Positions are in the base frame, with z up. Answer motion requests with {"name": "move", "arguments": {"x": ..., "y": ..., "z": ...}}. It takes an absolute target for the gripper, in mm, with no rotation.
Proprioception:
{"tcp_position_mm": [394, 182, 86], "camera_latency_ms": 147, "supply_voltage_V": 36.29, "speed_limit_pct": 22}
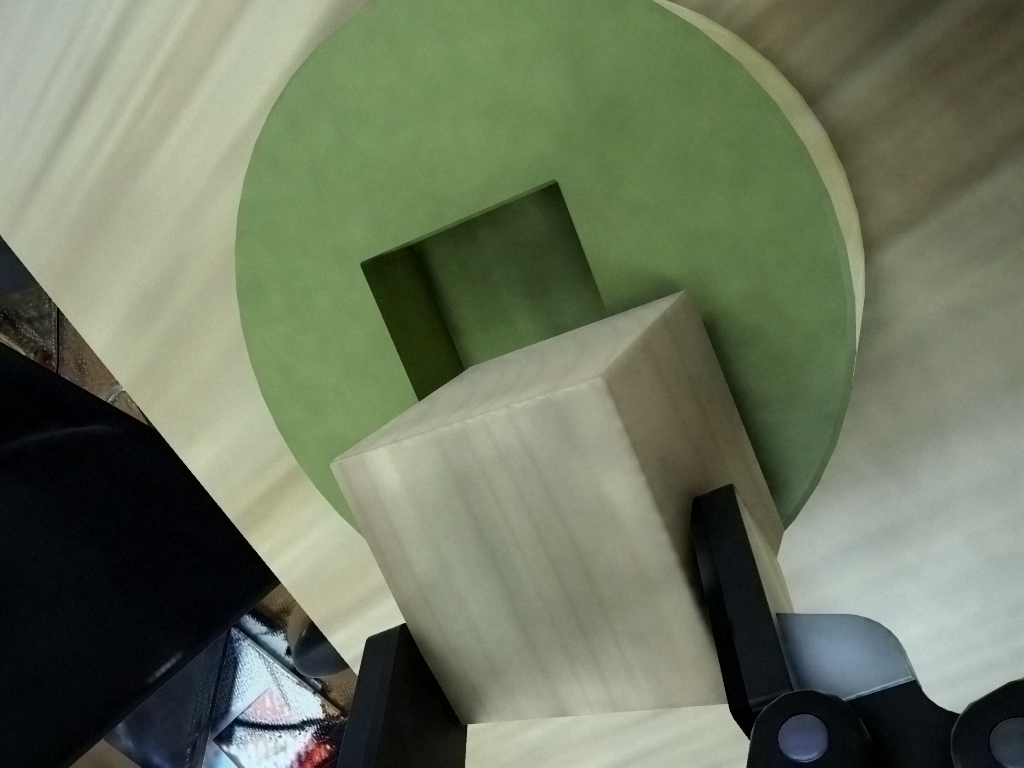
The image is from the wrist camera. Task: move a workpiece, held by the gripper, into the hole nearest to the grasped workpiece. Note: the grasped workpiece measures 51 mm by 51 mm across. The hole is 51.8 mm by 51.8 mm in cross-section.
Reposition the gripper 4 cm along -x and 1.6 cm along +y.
{"name": "move", "arguments": {"x": 354, "y": 198, "z": 86}}
